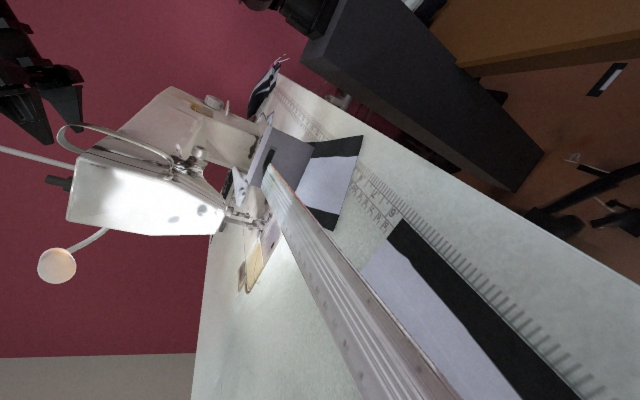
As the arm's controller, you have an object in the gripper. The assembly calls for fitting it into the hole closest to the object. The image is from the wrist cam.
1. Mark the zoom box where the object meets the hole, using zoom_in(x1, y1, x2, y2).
zoom_in(220, 110, 320, 210)
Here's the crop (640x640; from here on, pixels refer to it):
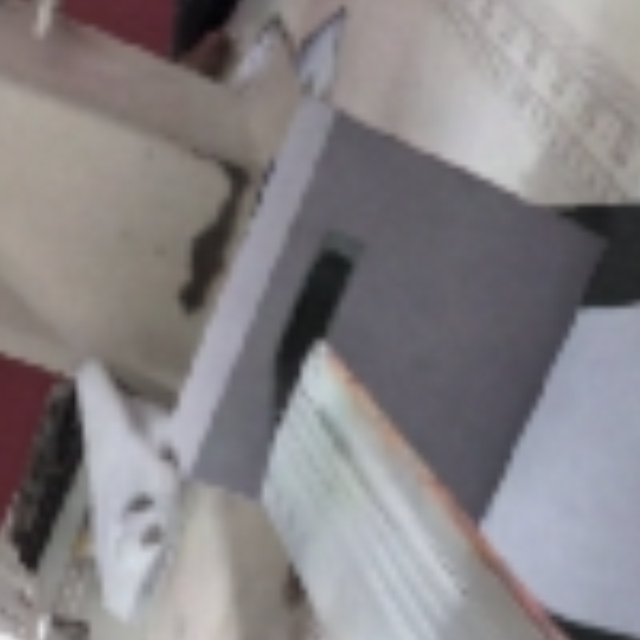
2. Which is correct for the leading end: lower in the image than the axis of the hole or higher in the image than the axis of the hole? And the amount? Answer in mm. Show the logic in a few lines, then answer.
Leading end at (289, 418), hole at (302, 338)
Gap along the axis ≈ 23.8 mm
Pushed straight in, it lands at (266, 381)
Its miss has a component of 39.6 px toward the bottom of the picture
Scale that way ≈ 5.3 px/mm
Offset = 39.6 / 5.3 = 7.5 mm
Final answer: 7.5 mm lower
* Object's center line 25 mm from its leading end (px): (316, 463)
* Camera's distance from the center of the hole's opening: 29.1 cm
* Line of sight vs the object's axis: 19°
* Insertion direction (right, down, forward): [-0.37, -0.38, 0.85]
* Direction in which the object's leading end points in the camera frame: [-0.37, -0.37, 0.85]
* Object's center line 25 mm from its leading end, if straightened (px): (317, 464)
